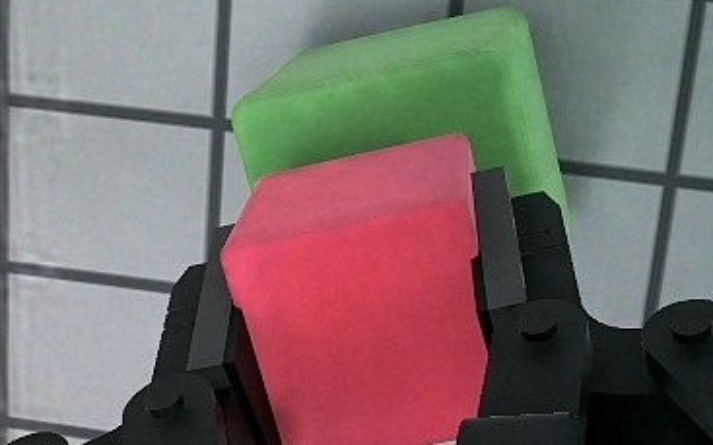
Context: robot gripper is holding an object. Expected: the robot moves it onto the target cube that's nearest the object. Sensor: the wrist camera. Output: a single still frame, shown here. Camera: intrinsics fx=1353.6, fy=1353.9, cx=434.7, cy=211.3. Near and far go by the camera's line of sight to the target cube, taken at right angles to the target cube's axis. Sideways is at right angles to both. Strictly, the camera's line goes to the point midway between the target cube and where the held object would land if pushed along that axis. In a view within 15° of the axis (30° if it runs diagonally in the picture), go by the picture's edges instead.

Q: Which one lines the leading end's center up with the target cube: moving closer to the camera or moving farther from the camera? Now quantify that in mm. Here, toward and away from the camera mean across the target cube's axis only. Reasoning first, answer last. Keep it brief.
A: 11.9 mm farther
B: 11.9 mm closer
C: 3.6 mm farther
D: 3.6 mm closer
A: Leading end at (386, 253), target cube at (394, 212)
Gap along the axis ≈ 10.1 mm
Pushed straight on, it lands at (395, 234)
Its miss has a component of 19.6 px farther from the camera
Scale that way ≈ 5.47 px/mm
Offset = 19.6 / 5.47 = 3.6 mm
Answer: D
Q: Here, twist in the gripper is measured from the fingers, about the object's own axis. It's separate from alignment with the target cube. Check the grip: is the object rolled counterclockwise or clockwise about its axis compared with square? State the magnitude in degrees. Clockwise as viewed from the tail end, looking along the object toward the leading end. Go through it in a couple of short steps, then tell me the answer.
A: Across its leading end, its midline runs from (284, 275) to (490, 231)
Square in the fingers, that would run from (284, 275) to (490, 231)
So it's rolled about 0°
Answer: 0°
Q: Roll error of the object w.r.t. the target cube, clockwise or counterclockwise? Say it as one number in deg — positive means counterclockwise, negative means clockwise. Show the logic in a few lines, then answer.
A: Across its leading end, its midline runs from (284, 275) to (490, 231)
Matched to the target cube, that would run from (284, 275) to (490, 231)
So it's rolled about 0°
Answer: 0
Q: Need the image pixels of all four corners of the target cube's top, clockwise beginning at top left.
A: (228, 110), (500, 52), (558, 312), (298, 358)
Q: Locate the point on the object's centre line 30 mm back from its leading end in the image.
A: (374, 325)
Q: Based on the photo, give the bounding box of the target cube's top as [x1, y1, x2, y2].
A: [228, 52, 558, 358]
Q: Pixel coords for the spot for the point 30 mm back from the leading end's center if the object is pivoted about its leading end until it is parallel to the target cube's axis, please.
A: (353, 320)
